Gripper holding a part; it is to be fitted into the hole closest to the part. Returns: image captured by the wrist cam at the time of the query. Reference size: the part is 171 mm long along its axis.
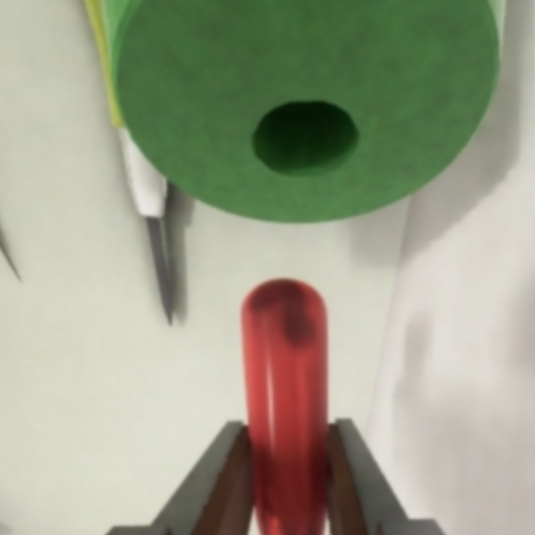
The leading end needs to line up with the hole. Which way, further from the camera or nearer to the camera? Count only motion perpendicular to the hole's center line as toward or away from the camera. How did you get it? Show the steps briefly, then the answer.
Leading end at (283, 281), hole at (305, 144)
Gap along the axis ≈ 26.1 mm
Pushed straight in, it lands at (276, 125)
Its miss has a component of 20.3 px nearer to the camera
Scale that way ≈ 3.84 px/mm
Offset = 20.3 / 3.84 = 5.3 mm
Answer: further
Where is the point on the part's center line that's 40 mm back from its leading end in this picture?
(289, 473)
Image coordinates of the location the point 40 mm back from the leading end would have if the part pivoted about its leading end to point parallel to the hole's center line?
(291, 473)
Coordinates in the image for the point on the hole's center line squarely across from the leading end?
(309, 288)
